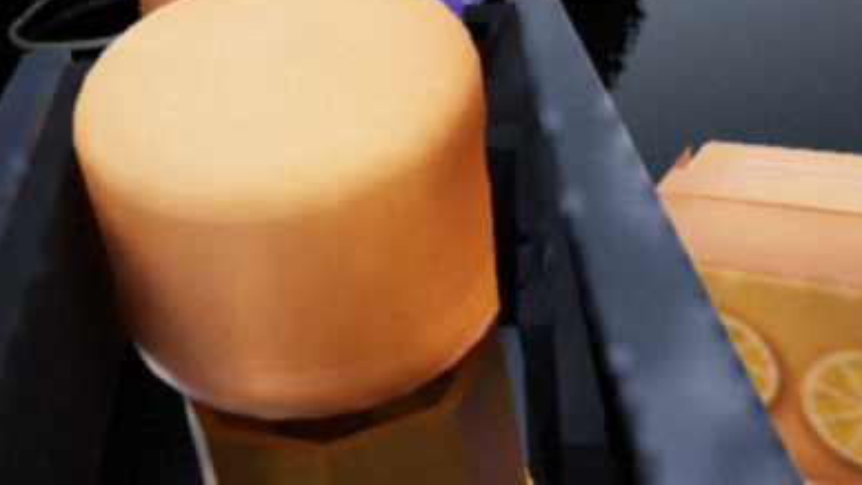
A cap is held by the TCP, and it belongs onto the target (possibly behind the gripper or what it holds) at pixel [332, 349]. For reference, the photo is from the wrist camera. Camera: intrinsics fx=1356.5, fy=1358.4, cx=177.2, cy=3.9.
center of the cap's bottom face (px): (311, 263)
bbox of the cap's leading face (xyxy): [122, 139, 511, 419]
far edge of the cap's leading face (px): (285, 145)
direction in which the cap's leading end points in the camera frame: [0.22, 0.83, 0.52]
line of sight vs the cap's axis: 47 degrees
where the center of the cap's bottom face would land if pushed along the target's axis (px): (325, 326)
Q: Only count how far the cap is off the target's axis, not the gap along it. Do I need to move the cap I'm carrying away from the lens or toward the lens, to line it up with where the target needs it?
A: I need to move it toward the lens.
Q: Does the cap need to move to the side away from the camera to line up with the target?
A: No
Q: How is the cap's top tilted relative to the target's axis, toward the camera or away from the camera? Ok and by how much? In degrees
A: 14 degrees toward
